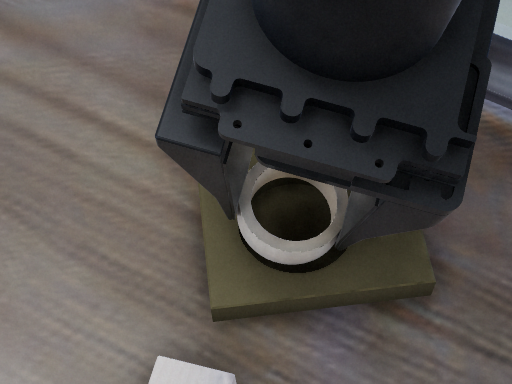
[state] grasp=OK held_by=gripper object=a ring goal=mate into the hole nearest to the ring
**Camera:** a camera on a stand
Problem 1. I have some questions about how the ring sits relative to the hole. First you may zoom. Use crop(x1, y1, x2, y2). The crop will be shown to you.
crop(190, 90, 440, 340)
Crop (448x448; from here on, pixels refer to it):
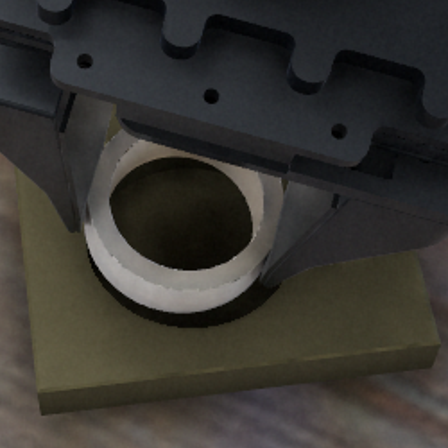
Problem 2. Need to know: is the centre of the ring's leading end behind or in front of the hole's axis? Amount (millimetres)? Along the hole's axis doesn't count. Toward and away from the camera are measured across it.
Behind, 0.2 mm
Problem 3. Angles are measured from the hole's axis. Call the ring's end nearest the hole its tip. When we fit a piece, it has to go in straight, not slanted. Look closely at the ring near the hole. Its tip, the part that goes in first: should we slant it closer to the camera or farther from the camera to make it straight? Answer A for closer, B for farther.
A
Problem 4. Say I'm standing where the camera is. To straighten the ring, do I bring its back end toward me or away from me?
Away
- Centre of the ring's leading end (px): (178, 224)
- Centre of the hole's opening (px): (190, 234)
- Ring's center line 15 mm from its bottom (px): (186, 197)
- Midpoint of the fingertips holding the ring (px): (171, 231)
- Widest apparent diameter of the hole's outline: 209 px
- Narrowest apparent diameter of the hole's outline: 179 px
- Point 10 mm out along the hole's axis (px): (191, 211)
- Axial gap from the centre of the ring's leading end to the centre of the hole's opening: 4.1 mm
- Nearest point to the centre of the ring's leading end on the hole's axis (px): (190, 225)
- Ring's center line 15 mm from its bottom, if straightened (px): (180, 188)
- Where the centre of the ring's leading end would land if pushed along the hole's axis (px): (178, 233)
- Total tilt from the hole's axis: 10°
